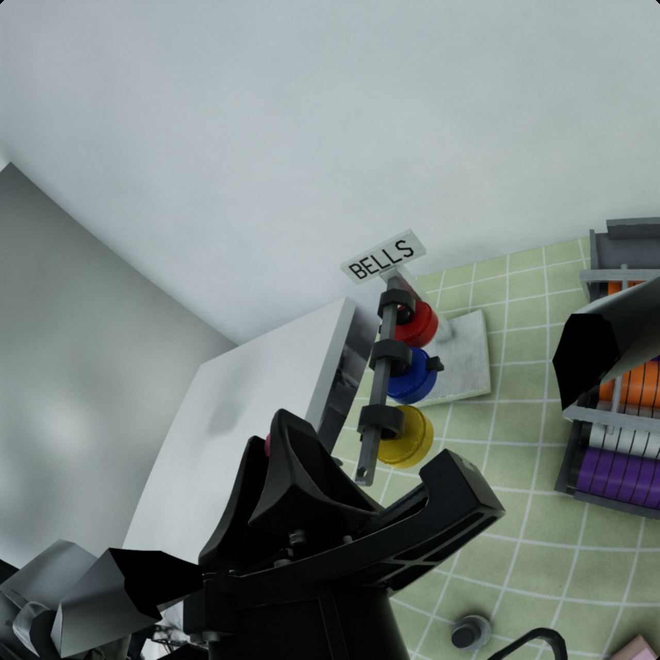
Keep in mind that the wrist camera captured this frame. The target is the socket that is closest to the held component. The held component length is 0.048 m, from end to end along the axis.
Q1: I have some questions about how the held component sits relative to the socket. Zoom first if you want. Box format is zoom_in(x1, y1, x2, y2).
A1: zoom_in(300, 410, 400, 510)
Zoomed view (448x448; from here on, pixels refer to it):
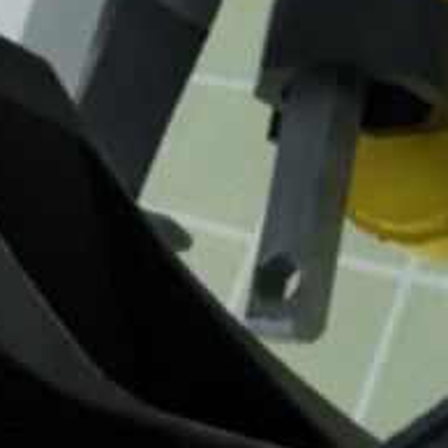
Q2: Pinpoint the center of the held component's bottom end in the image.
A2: [188, 243]
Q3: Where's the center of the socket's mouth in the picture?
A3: [277, 277]
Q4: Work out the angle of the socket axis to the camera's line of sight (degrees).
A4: 40.8
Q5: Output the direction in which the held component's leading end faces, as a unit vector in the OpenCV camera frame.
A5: [0.72, 0.46, 0.51]
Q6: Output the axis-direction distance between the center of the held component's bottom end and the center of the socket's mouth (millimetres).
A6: 16
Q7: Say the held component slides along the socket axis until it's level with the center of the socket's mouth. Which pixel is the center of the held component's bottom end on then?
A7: [262, 276]
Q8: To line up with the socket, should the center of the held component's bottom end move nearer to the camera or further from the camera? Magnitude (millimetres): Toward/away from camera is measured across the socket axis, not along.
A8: 2 mm nearer
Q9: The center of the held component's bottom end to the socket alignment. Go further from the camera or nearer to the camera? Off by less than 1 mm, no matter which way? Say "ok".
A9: Nearer
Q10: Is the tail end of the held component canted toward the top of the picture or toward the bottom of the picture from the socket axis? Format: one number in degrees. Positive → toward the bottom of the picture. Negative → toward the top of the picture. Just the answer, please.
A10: +6.2
